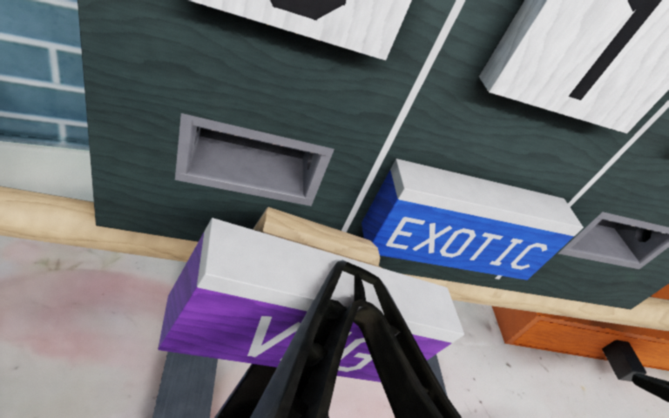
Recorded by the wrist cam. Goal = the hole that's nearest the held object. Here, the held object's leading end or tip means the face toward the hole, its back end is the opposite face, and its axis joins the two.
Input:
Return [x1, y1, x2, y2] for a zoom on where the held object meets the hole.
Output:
[60, 10, 440, 390]
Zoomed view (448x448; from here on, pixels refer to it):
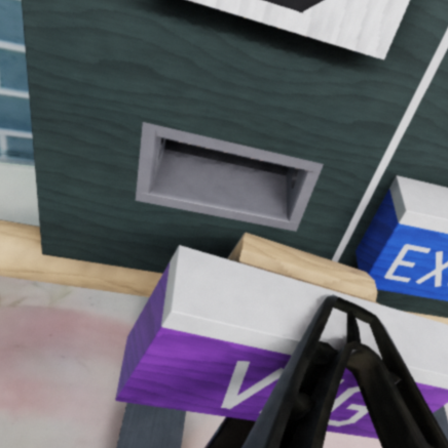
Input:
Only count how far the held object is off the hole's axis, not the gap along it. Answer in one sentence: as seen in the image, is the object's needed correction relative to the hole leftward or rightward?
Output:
Its needed correction is leftward.
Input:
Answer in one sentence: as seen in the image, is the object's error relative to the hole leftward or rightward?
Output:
Its error is rightward.
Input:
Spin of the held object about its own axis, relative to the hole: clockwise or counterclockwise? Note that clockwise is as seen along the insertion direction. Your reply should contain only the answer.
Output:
Clockwise
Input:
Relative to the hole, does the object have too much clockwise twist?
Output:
Yes.
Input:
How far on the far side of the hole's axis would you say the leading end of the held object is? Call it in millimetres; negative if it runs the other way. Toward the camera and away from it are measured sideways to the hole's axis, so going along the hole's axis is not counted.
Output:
8.9
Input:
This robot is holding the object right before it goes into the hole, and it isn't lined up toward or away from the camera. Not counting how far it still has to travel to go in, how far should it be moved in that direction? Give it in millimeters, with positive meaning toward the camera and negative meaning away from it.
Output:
+8.9 mm
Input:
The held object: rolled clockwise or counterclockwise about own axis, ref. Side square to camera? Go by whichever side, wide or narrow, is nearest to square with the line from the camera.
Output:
Clockwise
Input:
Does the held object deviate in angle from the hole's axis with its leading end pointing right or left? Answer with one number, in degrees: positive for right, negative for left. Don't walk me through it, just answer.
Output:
-3
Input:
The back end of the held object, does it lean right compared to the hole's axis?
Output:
Yes
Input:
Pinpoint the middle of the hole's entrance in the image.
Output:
(227, 182)
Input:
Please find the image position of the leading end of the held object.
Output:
(295, 270)
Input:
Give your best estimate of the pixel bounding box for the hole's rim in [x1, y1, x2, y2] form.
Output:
[150, 137, 306, 220]
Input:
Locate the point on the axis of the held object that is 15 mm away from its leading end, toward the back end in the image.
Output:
(299, 314)
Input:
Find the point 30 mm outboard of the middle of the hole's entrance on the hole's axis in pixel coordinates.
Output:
(219, 257)
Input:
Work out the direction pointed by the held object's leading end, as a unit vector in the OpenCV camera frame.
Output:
[-0.12, -0.70, 0.70]
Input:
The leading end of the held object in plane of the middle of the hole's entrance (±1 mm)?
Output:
No
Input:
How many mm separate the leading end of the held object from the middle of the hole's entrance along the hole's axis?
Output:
25.7 mm
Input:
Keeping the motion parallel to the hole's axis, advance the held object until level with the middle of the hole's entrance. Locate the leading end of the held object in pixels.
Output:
(293, 208)
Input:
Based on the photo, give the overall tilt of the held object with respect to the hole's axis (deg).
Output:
3
